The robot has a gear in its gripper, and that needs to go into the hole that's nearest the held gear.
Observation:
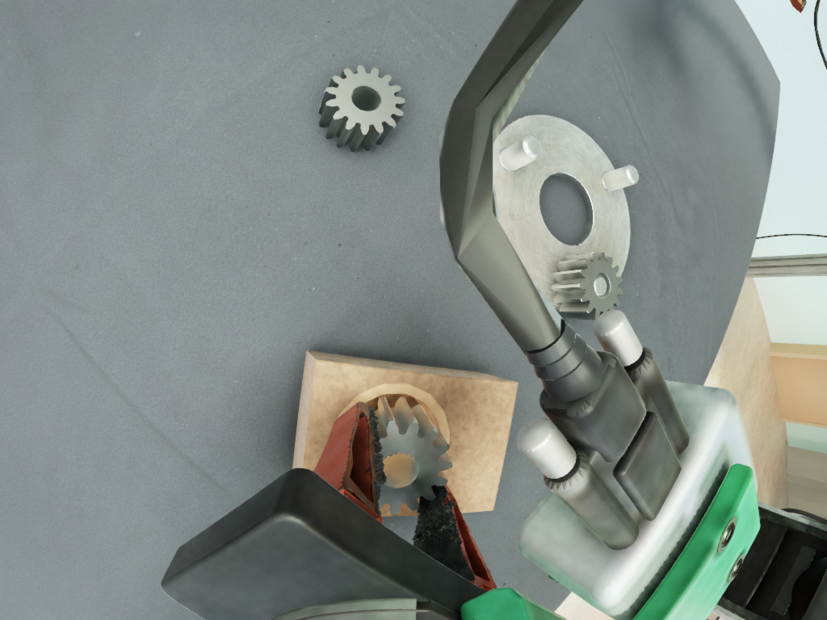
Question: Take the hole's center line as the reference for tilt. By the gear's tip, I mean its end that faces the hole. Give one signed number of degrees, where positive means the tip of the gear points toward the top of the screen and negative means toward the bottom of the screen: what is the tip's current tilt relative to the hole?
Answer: 8.7
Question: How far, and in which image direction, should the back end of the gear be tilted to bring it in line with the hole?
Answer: 8.7° to the right
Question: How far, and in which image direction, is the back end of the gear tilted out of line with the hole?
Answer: 8.7° to the left
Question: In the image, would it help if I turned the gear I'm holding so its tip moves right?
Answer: No
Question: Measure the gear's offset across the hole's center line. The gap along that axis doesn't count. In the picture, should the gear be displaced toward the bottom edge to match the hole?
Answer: Yes
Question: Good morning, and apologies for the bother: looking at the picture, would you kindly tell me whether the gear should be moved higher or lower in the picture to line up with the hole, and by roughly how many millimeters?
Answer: Lower, by 4 mm
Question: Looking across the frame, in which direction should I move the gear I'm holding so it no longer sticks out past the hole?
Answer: To the right.
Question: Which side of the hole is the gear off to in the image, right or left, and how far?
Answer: Left, 4 mm
